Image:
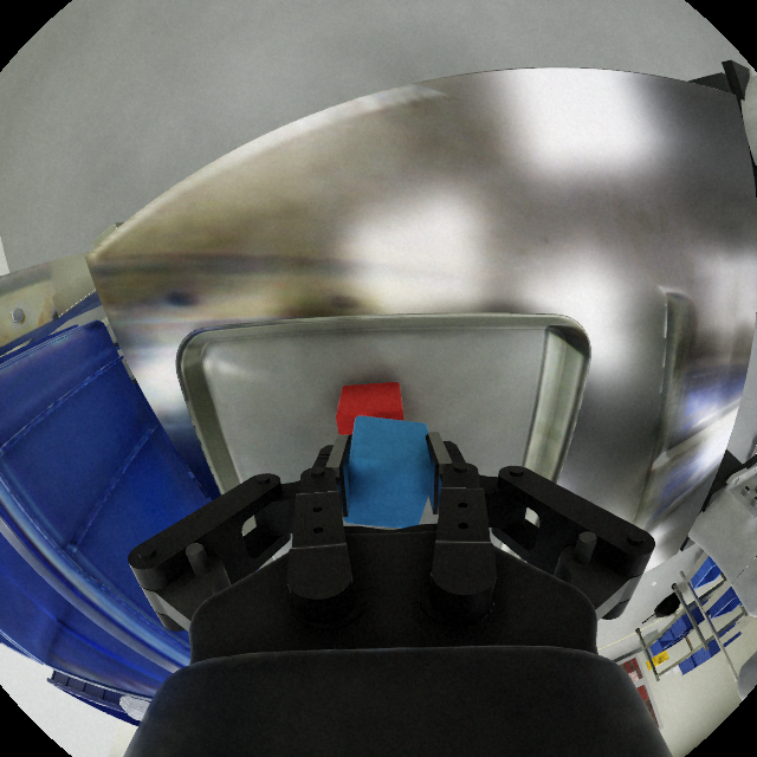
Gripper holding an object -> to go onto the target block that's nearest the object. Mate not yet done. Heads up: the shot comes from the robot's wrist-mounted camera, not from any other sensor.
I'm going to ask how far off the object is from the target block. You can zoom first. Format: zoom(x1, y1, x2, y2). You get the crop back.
zoom(270, 330, 440, 500)
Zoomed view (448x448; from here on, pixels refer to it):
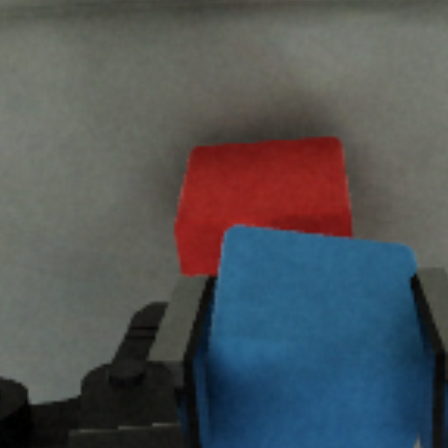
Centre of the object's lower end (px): [306, 315]
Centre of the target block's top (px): [269, 301]
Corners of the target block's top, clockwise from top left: [173, 227], [349, 215], [357, 365], [199, 374]
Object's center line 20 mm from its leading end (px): [307, 384]
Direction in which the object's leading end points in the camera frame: [0.01, -0.41, 0.91]
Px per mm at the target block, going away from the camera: 3.8
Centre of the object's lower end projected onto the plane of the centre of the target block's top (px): [305, 267]
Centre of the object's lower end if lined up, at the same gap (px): [268, 350]
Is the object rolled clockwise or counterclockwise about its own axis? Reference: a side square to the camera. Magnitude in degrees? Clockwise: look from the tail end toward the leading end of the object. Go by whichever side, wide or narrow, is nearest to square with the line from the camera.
Clockwise, 9°
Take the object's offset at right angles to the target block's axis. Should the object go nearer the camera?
No
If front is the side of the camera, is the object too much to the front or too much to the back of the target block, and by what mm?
Too much to the front, 9 mm.
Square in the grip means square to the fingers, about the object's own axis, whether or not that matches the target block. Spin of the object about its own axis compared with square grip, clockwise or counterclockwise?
Clockwise
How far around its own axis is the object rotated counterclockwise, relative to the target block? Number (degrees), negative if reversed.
-12
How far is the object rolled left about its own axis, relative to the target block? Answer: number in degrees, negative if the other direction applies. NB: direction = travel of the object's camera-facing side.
-12
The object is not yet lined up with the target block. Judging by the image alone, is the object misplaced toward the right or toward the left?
Toward the right
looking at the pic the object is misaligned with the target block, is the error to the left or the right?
to the right
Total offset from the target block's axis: 11 mm
